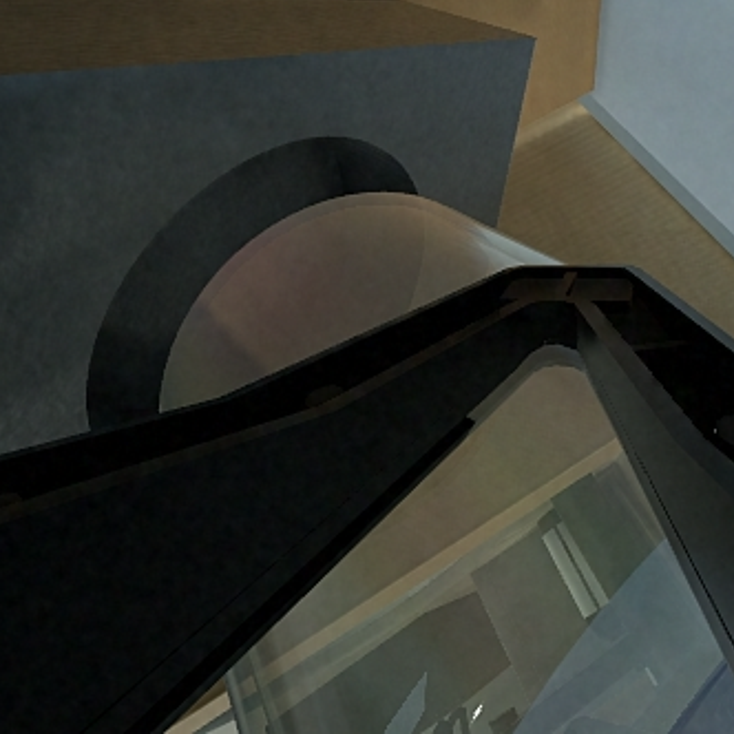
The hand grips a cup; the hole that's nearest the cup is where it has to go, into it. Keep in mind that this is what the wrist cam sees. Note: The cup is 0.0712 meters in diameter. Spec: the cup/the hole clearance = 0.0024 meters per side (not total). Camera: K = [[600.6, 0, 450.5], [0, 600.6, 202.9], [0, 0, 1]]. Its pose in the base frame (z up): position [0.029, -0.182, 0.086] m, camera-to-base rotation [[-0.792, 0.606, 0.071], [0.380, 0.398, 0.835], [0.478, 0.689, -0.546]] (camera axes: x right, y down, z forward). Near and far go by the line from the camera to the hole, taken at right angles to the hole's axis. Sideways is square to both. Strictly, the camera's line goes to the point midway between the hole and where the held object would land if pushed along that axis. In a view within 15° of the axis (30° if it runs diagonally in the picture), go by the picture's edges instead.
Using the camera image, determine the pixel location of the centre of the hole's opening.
(294, 319)
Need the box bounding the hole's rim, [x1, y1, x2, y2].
[88, 136, 423, 495]
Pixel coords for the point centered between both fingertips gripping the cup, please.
(607, 549)
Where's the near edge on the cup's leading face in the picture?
(230, 257)
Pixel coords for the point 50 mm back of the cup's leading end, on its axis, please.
(531, 562)
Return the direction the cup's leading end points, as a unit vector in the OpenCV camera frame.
[-0.51, -0.20, 0.84]
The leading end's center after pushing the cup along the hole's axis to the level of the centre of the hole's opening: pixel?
(306, 330)
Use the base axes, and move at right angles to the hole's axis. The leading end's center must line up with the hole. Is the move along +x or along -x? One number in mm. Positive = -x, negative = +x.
1.0
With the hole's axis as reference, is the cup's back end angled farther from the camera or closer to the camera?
Closer
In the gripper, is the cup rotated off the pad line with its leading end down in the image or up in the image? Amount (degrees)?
Up, 1°
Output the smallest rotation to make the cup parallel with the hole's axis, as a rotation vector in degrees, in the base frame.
[-23, -2, -10]
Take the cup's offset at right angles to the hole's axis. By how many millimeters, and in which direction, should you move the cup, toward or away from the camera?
5.3 mm toward the camera
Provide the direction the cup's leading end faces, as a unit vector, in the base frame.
[0.34, 0.43, -0.84]
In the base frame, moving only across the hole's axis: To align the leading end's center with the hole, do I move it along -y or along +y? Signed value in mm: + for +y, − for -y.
-5.2
